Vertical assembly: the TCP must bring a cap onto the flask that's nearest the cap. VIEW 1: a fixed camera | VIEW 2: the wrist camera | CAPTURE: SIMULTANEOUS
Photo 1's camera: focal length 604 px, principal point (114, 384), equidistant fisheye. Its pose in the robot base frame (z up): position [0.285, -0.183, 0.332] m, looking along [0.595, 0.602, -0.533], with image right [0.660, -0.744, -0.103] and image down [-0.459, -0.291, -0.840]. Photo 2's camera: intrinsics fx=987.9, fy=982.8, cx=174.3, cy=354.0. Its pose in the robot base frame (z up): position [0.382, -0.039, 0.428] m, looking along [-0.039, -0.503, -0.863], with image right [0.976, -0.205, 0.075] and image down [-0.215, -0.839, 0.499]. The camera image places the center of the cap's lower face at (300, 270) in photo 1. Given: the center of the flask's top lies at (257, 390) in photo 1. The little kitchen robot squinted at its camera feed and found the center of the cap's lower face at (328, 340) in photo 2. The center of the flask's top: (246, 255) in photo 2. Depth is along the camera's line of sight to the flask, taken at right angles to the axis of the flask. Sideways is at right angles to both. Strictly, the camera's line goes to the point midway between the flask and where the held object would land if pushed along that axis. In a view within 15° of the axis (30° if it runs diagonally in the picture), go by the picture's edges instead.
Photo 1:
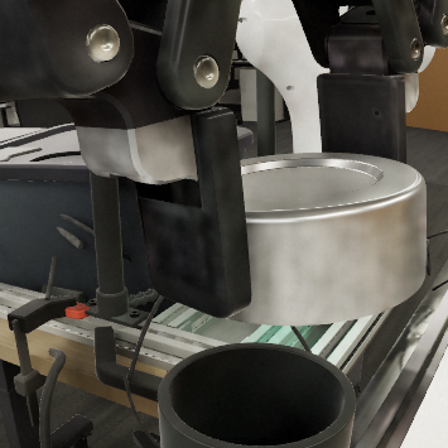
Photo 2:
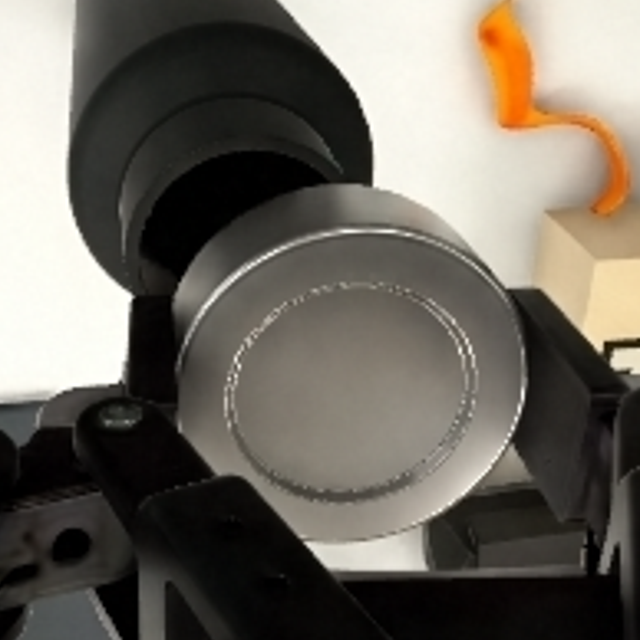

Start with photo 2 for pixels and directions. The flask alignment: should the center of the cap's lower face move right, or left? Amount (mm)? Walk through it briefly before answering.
Leading end at (328, 340), flask at (246, 255)
Gap along the axis ≈ 28.8 mm
Pushed straight on, it lands at (297, 270)
Its miss has a component of 42.5 px right
Scale that way ≈ 5.08 px/mm
Offset = 42.5 / 5.08 = 8.4 mm
So: Left, 8.4 mm

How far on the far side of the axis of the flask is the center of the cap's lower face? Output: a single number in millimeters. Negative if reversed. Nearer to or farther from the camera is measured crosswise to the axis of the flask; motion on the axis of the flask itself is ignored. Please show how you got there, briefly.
Photo 2: leading end at (328, 340), flask at (246, 255)
Photo 1: leading end at (300, 270), flask at (257, 390)
Let g be the gap along the axis, d the offset away from photo 2's camera, and s the offset to the right in photo 2
s ≈ 8.4 mm
In photo 2 it looks 18.6 mm out along the axis: 0.43 g + 0.9 d - 0.04 s = 18.6
In photo 1 it looks 27.1 mm out along the axis: 0.84 g - 0.18 d + 0.52 s = 27.1
Solving: g = 28.6 mm, d = 7.4 mm
So: 7.4

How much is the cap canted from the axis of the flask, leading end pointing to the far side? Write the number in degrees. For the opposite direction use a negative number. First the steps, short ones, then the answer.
If it were straight, the cap would be seen about 32° from end-on
It's seen about 27° from end-on
Its rear end leans 32 - 27 = 5° to the near side, so its leading end points to the far side
So: 5

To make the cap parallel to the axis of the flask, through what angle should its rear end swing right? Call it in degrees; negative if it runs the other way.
1

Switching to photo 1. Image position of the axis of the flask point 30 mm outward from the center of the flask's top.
(258, 274)

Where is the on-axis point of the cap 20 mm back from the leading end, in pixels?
(293, 184)

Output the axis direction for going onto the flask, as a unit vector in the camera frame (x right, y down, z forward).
[0.10, 0.84, 0.53]

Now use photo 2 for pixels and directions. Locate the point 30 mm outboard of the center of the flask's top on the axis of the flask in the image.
(270, 327)

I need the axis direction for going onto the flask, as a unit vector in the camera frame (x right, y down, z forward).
[-0.08, -0.50, 0.86]

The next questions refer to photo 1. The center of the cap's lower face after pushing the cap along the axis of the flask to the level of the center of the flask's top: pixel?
(295, 379)
